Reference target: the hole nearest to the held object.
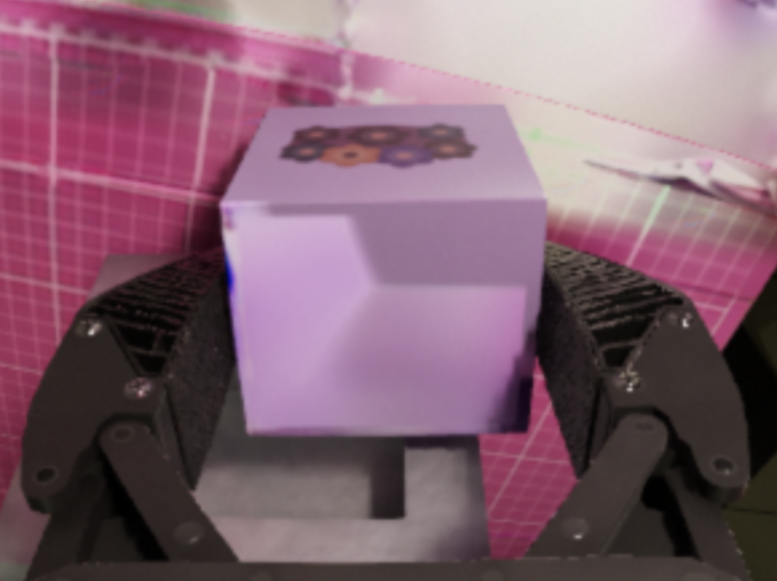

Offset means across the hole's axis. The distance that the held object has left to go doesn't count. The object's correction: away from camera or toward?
Toward the camera.
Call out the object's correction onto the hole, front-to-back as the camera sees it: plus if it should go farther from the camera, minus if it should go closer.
-7.2 mm
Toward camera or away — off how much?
7.2 mm away from the camera.
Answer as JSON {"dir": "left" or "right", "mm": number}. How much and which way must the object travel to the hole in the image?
{"dir": "left", "mm": 33.3}
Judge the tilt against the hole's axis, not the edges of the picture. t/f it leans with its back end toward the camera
false
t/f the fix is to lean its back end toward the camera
true
